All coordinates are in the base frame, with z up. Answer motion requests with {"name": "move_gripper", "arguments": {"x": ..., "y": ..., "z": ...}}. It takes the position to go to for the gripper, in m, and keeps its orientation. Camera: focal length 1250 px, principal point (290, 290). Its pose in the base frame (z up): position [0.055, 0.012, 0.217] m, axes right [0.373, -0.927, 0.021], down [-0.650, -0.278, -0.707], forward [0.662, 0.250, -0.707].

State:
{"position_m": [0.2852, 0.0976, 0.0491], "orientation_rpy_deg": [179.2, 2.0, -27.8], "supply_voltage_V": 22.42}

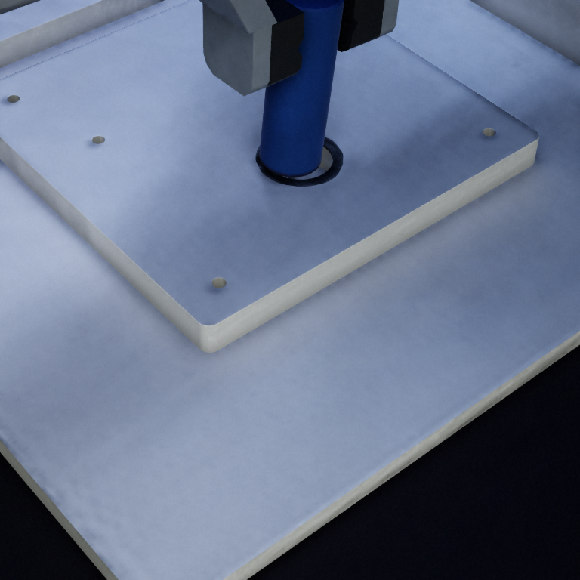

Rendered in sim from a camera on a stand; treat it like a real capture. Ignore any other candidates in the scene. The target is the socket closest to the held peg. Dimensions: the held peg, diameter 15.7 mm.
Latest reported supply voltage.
22.42 V

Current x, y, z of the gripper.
[0.2852, 0.0976, 0.0491]
